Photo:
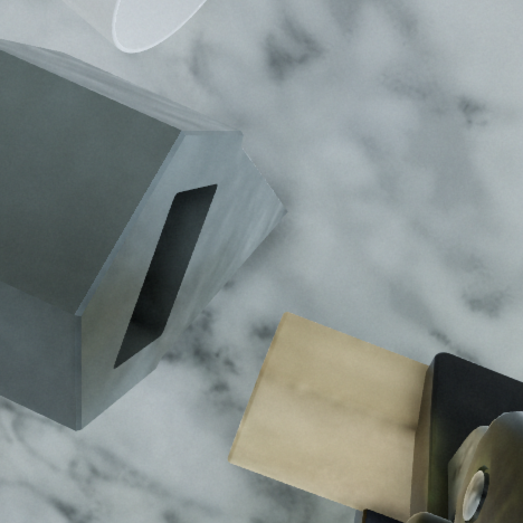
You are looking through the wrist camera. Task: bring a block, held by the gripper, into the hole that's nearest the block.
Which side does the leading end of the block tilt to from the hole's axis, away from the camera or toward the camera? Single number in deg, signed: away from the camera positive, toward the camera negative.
-5

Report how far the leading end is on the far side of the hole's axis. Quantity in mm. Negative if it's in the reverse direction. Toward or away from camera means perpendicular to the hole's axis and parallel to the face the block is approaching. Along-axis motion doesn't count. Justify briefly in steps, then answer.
Leading end at (254, 386), hole at (168, 272)
Gap along the axis ≈ 17.5 mm
Pushed straight in, it lands at (161, 343)
Its miss has a component of 26.4 px away from the camera
Scale that way ≈ 1.64 px/mm
Offset = 26.4 / 1.64 = 16.1 mm
So: +16.1

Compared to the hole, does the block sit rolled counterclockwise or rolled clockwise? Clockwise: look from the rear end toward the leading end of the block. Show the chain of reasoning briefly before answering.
Across its leading end, its midline runs from (241, 420) to (266, 356)
Matched to the hole, that would run from (246, 405) to (261, 370)
So it's rolled about 23° counterclockwise
So: Counterclockwise

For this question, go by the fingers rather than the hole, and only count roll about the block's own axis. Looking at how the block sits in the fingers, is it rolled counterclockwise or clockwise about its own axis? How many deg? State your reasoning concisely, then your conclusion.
Across its leading end, its midline runs from (241, 420) to (266, 356)
Square in the fingers, that would run from (243, 415) to (265, 361)
So it's rolled about 8° counterclockwise
So: Counterclockwise, 8 degrees

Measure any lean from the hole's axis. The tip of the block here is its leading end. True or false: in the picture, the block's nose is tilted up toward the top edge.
False

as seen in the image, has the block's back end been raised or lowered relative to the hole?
it's been raised.
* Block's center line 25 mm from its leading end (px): (391, 438)
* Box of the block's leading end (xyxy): [225, 308, 285, 463]
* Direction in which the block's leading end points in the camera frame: [-0.93, -0.36, -0.05]
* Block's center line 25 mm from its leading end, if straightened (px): (389, 449)
